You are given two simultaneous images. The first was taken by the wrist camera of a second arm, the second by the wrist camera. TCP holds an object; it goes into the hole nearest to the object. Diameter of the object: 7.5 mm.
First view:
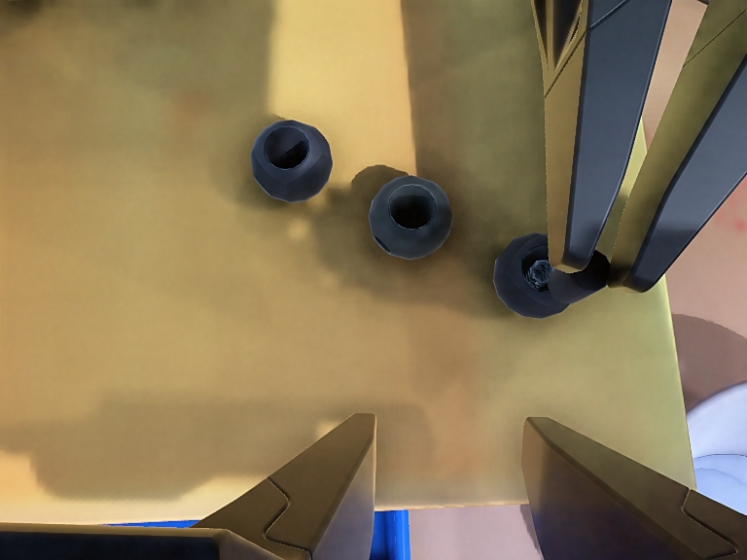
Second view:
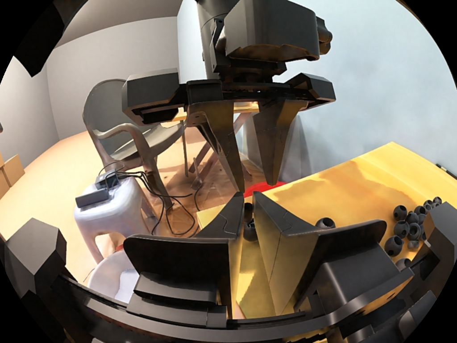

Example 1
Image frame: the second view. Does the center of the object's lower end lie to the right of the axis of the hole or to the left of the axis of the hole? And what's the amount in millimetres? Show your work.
Leading end at [247, 218], hole at [253, 223]
Gap along the axis ≈ 2.6 mm
Pushed straight in, it lands at [246, 221]
Its miss has a component of 6.3 px left
Scale that way ≈ 1.4 px/mm
Offset = 6.3 / 1.4 = 4.5 mm
=> left, 4.5 mm

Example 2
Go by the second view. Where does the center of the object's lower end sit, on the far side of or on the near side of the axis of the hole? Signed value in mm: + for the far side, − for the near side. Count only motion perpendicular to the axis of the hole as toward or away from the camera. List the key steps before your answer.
The second view: leading end at [247, 218], hole at [253, 223]
The first view: leading end at [566, 284], hole at [545, 268]
Let g be the gap along the axis, d the offset away from the second view's camera, and s the offset to the right in the second view
s ≈ -4.5 mm
In the second view it looks 3.0 mm out along the axis: 0.68 g + 0.74 d + 0.02 s = 3.0
In the first view it looks 1.1 mm out along the axis: 0.34 g - 0.85 d - 0.4 s = 1.1
Solving: g = 2.5 mm, d = 1.8 mm
=> 1.8
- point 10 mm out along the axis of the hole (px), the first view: [561, 257]
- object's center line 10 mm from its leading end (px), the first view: [585, 272]
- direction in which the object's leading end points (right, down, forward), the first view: [0.00, 0.22, 0.98]
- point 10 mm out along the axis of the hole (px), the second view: [253, 213]
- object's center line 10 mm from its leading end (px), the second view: [247, 208]
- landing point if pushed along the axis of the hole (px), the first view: [562, 287]

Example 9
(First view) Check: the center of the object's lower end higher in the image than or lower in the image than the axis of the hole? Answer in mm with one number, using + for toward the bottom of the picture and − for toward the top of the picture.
3.7

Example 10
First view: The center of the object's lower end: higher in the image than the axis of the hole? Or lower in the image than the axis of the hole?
lower
